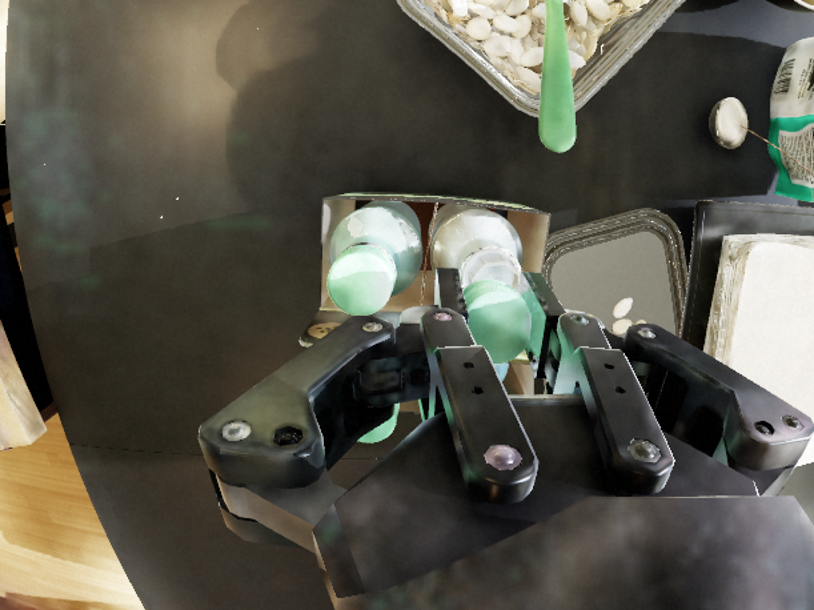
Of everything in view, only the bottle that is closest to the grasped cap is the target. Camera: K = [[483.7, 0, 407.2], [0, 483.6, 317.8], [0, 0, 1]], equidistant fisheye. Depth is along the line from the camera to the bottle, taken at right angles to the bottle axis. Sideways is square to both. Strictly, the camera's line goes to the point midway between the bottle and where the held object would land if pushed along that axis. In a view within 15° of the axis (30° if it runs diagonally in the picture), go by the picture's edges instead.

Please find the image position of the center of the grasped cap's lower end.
(487, 313)

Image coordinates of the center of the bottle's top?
(497, 287)

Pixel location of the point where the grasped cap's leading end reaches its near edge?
(470, 283)

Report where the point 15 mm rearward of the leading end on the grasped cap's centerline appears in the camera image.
(494, 325)

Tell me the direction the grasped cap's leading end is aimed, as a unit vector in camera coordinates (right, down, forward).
[0.00, -0.28, 0.96]

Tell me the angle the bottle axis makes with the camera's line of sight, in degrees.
17°

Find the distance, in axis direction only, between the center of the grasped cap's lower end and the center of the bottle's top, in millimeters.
16.2 mm

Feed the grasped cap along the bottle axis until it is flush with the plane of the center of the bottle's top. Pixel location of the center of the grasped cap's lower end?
(481, 300)

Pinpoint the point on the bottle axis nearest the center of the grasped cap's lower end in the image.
(504, 298)

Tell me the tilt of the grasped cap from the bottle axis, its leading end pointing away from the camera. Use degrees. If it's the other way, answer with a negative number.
1

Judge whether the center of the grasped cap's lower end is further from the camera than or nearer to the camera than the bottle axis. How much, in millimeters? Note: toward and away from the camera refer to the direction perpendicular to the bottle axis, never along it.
Further, 1.8 mm

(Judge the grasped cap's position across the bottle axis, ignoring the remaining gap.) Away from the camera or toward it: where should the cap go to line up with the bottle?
Toward it
